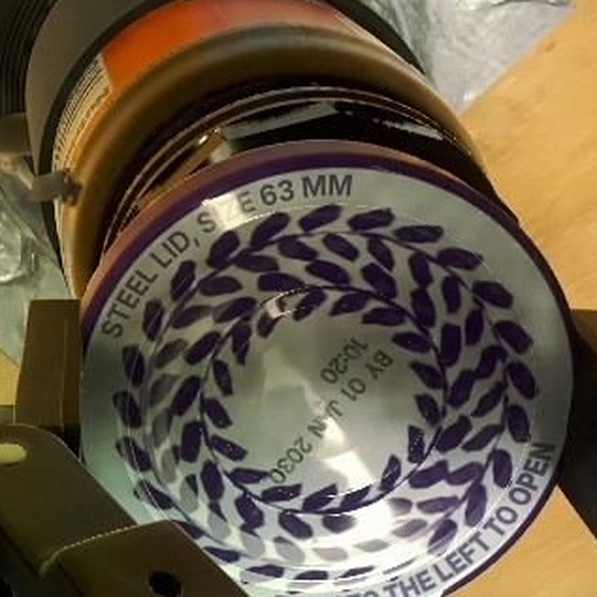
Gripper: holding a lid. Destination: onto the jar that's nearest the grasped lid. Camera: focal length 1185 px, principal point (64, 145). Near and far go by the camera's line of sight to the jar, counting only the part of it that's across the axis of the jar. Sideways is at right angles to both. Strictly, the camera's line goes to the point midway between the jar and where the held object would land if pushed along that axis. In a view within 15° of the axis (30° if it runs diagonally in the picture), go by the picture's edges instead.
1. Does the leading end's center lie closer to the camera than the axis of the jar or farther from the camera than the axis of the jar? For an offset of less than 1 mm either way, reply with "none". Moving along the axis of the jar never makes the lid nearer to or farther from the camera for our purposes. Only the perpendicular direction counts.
Farther
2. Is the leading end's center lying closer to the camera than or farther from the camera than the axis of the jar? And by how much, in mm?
2.9 mm farther
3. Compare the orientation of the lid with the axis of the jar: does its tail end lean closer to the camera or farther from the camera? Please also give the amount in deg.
4° closer
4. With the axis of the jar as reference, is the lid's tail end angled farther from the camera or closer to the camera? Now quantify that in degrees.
4° closer
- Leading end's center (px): (309, 374)
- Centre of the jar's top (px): (322, 319)
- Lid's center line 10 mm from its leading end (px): (325, 407)
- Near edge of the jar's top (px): (227, 142)
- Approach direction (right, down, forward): [-0.04, -0.29, 0.96]
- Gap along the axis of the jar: 6.4 mm
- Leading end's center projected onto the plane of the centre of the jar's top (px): (298, 352)
